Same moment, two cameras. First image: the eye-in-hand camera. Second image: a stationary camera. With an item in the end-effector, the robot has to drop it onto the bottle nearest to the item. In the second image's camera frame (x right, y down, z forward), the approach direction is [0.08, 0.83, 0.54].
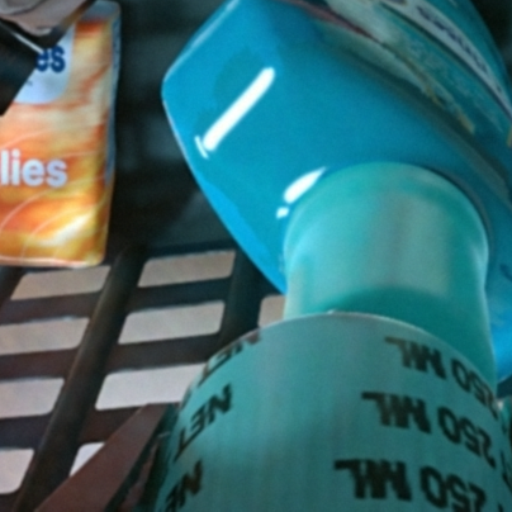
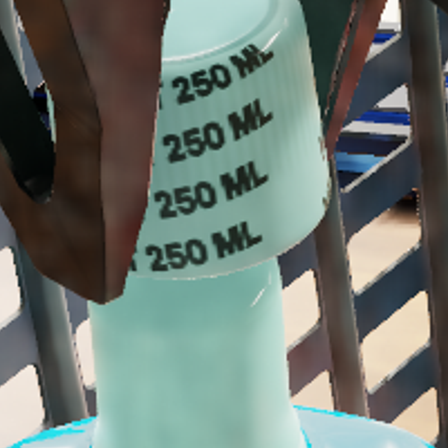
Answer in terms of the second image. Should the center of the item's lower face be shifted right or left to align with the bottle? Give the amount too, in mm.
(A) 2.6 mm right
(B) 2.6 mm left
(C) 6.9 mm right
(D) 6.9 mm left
B
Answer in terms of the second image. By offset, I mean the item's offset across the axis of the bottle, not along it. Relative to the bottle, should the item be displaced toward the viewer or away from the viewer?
Toward the viewer
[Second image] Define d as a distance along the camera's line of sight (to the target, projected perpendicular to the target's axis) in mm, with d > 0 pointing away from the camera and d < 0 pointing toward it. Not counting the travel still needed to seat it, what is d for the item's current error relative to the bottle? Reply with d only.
4.1
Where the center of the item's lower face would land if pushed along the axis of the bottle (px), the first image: (342, 400)
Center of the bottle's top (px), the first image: (386, 391)
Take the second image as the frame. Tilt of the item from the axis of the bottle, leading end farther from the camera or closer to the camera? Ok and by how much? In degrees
Closer, 2°
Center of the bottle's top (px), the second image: (182, 270)
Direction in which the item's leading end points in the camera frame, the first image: [-0.02, -0.45, 0.89]
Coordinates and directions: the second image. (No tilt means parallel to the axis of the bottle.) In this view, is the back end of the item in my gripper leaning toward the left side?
Yes
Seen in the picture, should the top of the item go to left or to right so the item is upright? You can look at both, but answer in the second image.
right
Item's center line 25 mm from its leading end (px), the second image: (172, 37)
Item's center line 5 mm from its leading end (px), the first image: (339, 473)
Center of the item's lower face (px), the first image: (340, 436)
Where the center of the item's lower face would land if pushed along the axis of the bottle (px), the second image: (201, 250)
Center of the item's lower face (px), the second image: (198, 213)
